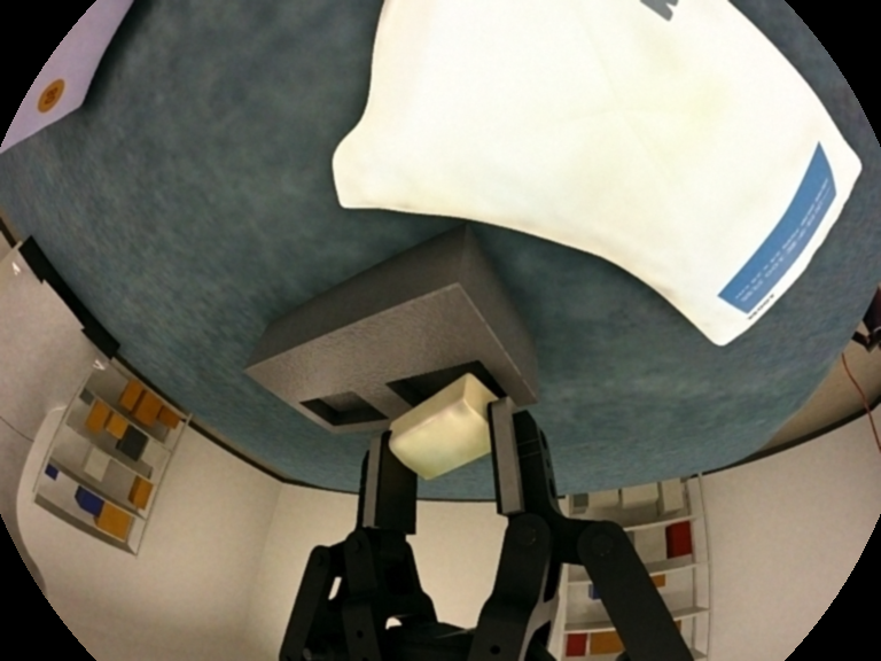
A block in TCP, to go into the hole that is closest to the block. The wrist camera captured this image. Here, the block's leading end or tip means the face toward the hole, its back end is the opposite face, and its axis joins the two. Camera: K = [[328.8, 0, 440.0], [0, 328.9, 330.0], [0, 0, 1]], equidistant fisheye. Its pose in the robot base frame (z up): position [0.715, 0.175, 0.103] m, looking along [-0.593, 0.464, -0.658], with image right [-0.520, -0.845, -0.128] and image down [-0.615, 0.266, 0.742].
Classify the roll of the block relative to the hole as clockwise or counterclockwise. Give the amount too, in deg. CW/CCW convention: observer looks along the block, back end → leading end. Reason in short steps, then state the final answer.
Across its leading end, its midline runs from x=427, y=397 to x=471, y=433
Matched to the hole, that would run from x=434, y=393 to x=464, y=435
So it's rolled about 16° counterclockwise
=> Counterclockwise, 16°
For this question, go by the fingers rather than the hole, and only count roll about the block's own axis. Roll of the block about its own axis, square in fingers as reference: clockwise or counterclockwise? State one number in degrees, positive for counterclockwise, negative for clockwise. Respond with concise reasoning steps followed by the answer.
Across its leading end, its midline runs from x=427, y=397 to x=471, y=433
Square in the fingers, that would run from x=434, y=393 to x=464, y=435
So it's rolled about 16° counterclockwise
=> 16
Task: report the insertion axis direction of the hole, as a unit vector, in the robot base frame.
[0.00, 0.00, -1.00]
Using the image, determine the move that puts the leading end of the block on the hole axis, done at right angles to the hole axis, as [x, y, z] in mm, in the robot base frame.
[1.0, 2.8, 0.0]
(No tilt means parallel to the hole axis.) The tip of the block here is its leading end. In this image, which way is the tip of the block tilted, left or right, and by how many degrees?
Right, 2 degrees
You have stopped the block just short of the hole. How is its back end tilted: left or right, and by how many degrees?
Left, 2°
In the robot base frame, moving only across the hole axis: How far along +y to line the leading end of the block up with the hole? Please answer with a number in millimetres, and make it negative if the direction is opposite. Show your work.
Move right ≈ -2.8 mm, along [-0.56, -0.83, 0.00]
Move to the far side ≈ 0.7 mm, along [-0.83, 0.56, 0.00]
y: -2.8 × -0.83 + 0.7 × 0.56 = 2.7 mm
=> 2.7
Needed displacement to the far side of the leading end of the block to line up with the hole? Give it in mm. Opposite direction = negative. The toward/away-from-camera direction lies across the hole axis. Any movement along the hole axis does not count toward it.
0.7
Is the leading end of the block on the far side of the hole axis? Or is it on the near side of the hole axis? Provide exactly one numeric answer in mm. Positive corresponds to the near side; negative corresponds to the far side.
0.7
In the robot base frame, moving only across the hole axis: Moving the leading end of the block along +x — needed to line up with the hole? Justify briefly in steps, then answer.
Move right ≈ -2.8 mm, along [-0.56, -0.83, 0.00]
Move to the far side ≈ 0.7 mm, along [-0.83, 0.56, 0.00]
x: -2.8 × -0.56 + 0.7 × -0.83 = 1.0 mm
=> Yes
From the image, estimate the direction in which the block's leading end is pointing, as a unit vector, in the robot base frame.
[-0.27, 0.13, -0.95]
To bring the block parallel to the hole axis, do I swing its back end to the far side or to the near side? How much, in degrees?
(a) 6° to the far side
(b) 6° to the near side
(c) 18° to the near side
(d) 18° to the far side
d
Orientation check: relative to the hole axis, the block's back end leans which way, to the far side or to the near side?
Near side
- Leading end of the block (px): x=450, y=416
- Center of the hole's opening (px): x=446, y=391
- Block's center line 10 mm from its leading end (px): x=446, y=435
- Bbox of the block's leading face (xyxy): [393, 369, 512, 451]
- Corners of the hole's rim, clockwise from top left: x=383, y=383, x=479, y=359, x=509, y=397, x=421, y=413
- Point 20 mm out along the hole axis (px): x=439, y=436
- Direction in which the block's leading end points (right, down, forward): [0.15, -0.50, 0.85]
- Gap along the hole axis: 11.3 mm
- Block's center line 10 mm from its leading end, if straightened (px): x=446, y=439
